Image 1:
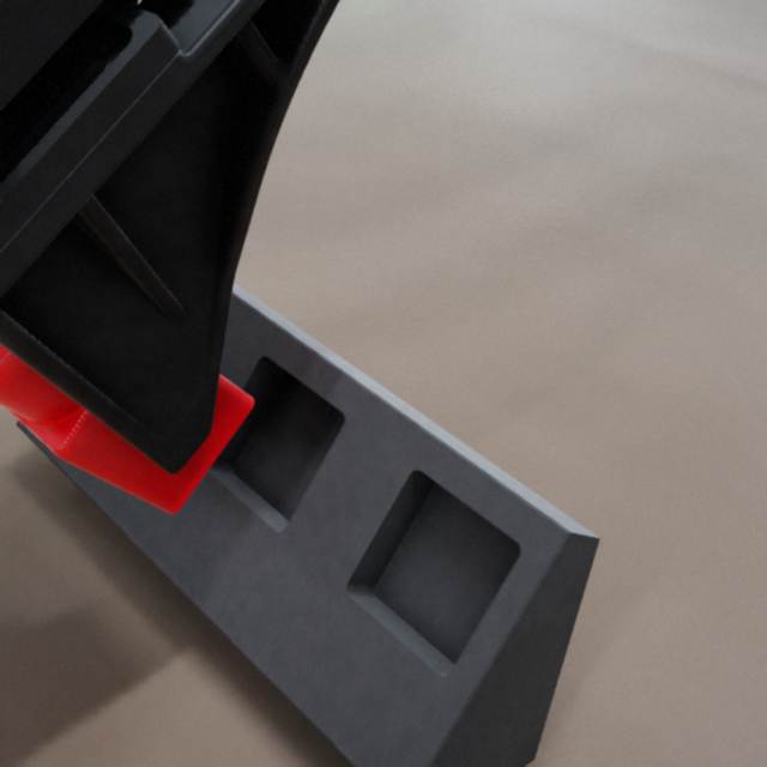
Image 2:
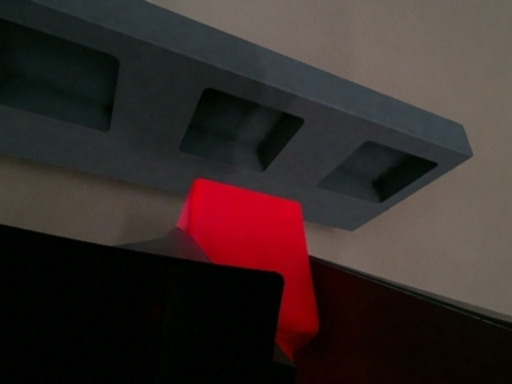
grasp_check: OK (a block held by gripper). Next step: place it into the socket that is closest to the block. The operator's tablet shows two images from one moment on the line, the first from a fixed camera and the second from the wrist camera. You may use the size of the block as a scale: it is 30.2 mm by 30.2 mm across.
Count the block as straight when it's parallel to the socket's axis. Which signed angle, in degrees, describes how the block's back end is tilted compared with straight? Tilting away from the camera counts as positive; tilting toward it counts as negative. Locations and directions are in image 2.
-13°

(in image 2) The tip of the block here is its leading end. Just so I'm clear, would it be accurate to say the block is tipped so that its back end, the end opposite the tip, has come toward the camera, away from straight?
Yes

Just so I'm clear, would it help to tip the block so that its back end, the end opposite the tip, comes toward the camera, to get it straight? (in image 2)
No

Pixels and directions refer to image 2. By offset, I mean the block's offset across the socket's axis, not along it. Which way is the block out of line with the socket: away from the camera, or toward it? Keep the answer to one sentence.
It is out of line away from the camera.

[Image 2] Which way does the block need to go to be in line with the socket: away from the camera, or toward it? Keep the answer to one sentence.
It needs to go toward the camera.

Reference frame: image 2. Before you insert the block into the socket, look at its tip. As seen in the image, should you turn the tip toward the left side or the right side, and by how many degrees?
The right side, 2 degrees

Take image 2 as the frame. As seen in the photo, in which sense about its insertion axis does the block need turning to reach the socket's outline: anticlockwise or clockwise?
clockwise
